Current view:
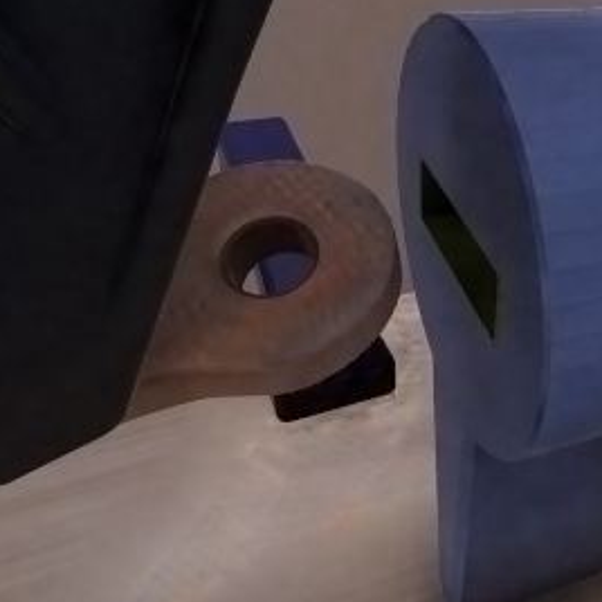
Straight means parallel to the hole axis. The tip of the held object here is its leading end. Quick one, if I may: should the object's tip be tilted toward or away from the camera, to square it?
Away
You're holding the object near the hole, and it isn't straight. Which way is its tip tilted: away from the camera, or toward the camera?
toward
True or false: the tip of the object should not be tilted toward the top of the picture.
True
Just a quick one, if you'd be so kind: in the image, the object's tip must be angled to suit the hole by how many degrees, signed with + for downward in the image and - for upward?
+10.2°
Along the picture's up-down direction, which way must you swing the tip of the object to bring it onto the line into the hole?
Downward
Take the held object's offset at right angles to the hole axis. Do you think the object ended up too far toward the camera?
Yes
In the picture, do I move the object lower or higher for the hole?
Move it lower in the picture.
